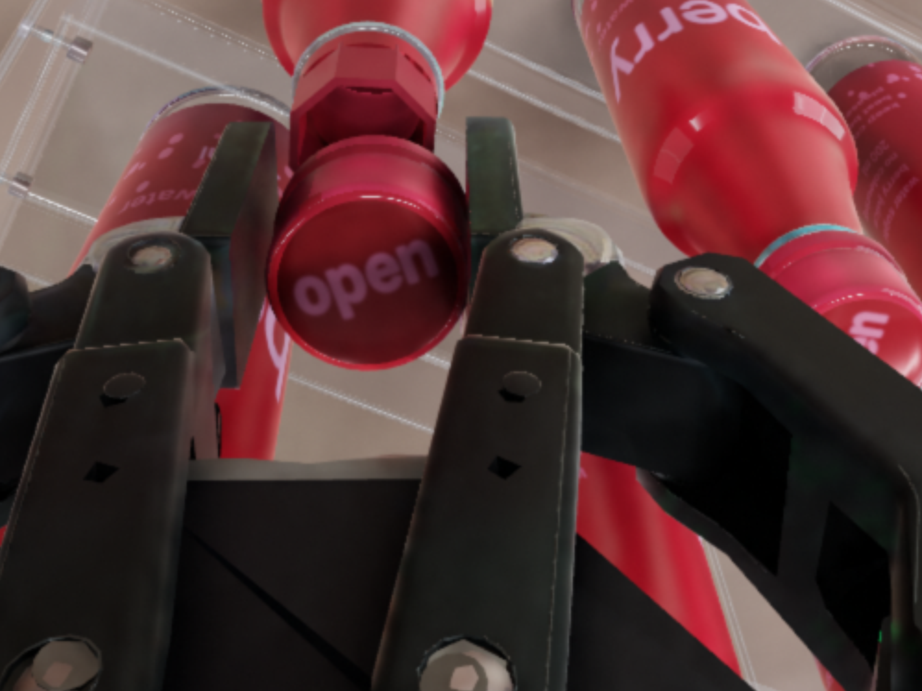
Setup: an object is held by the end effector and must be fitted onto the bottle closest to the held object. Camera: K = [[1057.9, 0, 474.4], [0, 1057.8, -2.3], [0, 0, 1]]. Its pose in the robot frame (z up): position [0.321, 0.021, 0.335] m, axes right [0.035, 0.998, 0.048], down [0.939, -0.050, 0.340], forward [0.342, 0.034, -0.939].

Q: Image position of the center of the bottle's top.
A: (361, 144)

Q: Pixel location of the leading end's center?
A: (374, 226)

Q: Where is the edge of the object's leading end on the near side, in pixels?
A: (383, 135)

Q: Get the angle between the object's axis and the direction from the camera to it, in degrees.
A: 26

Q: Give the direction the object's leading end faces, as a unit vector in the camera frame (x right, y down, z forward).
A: [-0.04, -0.23, 0.97]

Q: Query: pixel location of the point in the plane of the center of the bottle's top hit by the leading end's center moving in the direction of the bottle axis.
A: (376, 195)

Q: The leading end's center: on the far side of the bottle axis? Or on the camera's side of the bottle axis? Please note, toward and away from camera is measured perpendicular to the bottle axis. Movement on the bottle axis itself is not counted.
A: Far side

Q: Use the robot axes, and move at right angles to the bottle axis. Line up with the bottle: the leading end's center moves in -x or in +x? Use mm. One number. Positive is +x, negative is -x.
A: -9.2

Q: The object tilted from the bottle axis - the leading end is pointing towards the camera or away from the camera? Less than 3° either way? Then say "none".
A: Away

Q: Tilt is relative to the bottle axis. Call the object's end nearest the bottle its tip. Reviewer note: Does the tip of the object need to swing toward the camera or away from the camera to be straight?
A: The tip needs to swing 7° toward the camera.

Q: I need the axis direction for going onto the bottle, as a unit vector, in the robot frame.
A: [0.00, 0.00, -1.00]

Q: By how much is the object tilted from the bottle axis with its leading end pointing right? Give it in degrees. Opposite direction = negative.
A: 1

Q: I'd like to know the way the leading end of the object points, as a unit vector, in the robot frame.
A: [0.12, 0.00, -0.99]
